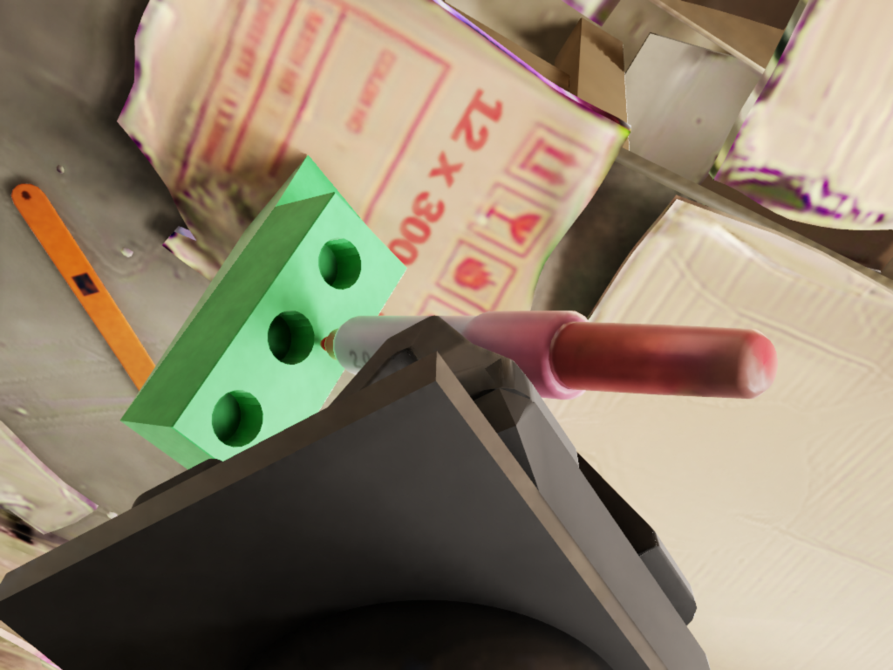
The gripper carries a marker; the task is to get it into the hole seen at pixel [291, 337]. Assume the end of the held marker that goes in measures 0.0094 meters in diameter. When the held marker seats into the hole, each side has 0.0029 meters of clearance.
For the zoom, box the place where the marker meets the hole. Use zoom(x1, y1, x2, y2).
zoom(230, 250, 400, 420)
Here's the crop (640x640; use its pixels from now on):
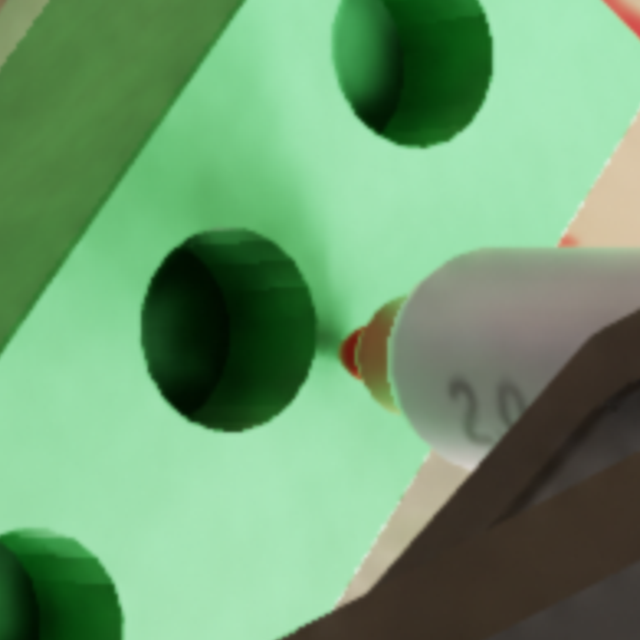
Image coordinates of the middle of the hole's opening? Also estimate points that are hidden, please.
[230, 329]
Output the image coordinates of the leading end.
[348, 352]
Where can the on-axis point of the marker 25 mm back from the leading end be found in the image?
[532, 361]
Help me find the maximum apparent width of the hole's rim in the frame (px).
204 px
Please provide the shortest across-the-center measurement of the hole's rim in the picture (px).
175 px
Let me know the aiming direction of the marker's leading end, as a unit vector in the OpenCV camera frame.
[-0.62, -0.02, 0.78]
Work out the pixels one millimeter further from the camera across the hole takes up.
11.7
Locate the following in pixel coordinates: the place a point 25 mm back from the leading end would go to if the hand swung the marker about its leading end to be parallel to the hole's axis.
[547, 347]
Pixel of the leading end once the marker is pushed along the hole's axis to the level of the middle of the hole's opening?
[342, 353]
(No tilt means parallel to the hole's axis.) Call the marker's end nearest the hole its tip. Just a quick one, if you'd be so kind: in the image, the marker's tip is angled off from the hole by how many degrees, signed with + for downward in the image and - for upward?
-2.1°
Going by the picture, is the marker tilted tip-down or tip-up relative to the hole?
tip-up
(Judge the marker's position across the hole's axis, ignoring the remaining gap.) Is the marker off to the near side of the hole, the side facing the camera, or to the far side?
far
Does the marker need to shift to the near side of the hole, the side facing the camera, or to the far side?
near
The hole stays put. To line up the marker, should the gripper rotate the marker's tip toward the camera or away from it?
Rotate the tip 3.0° toward the camera.
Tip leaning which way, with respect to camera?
Away from the camera.
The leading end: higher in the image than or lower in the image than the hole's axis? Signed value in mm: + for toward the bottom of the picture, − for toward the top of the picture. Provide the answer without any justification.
2.0
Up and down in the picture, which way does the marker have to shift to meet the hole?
Up
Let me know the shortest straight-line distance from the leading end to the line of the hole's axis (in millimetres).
10.0 mm
